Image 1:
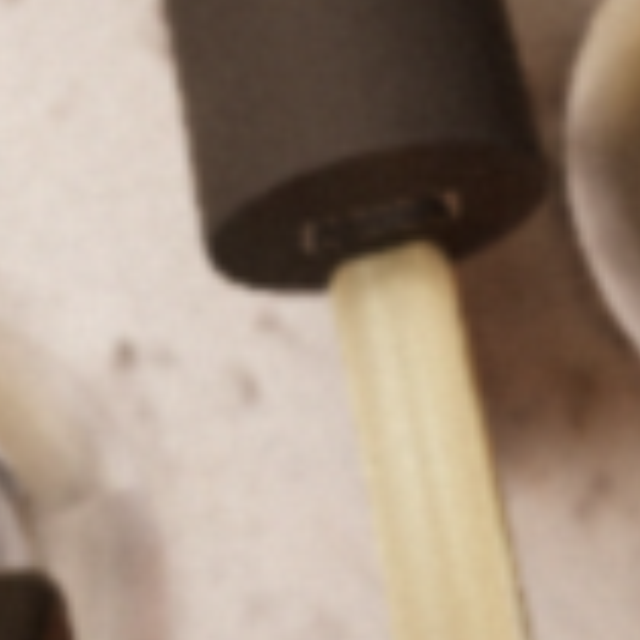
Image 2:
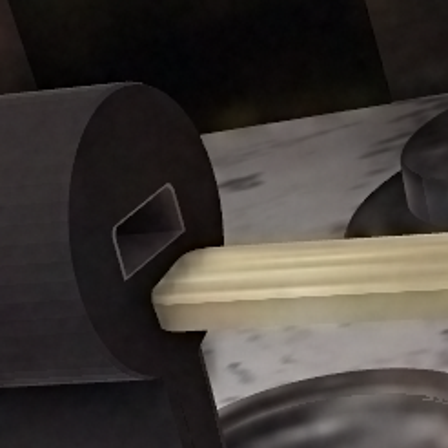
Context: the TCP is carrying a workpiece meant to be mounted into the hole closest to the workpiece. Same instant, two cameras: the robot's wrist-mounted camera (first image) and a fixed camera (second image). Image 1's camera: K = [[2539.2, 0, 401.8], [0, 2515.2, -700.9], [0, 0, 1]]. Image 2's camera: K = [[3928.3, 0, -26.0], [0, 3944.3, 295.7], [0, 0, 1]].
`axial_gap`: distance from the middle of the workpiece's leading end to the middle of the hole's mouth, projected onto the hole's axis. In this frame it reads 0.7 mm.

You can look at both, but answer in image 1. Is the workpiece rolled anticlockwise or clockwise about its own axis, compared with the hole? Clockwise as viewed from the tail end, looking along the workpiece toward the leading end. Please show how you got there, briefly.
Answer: Across its leading end, its midline runs from (330, 275) to (445, 243)
Matched to the hole, that would run from (328, 272) to (446, 246)
So it's rolled about 8° anticlockwise
Final answer: Anticlockwise

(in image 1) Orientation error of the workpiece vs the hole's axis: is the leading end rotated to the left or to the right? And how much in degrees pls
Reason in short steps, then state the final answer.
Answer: Leading end at (387, 259)
10 mm back along its center line: (417, 412)
If it were straight, that would be at (420, 411)
The difference has a component of 2.5 px to the left
At about 15.74 px/mm, that's 2.5 / 15.74 = 0.2 mm
Its tail end leans asin(0.2 / 10) = 1° that way, so its leading end points to the right
Final answer: Right, 1°

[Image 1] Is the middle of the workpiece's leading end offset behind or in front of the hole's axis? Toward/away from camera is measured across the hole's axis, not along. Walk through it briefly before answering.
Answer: Image 1: leading end at (387, 259), hole at (380, 221)
Image 2: leading end at (172, 288), hole at (148, 230)
Let g be the gap along the axis, d the offset away from image 1's camera, and s the offset to the right in image 1
s ≈ 0.0 mm
In image 1 it looks 2.5 mm out along the axis: 0.93 g + 0.36 d = 2.5
In image 2 it looks 4.7 mm across the axis (down is positive): 0.93 d - 0.36 s = 4.7
Solving: g = 0.7 mm, d = 5.1 mm
Final answer: Behind
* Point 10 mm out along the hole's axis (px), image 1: (413, 374)
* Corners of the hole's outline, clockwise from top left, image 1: (307, 226), (448, 192), (451, 216), (313, 248)
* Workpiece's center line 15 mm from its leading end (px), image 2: (340, 279)
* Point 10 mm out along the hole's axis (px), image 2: (259, 221)
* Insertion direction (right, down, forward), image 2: [-0.82, 0.06, 0.57]
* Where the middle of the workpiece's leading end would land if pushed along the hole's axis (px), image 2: (164, 289)
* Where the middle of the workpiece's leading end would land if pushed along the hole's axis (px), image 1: (385, 249)

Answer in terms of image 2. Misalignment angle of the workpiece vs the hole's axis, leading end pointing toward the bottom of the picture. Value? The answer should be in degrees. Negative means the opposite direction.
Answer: -1
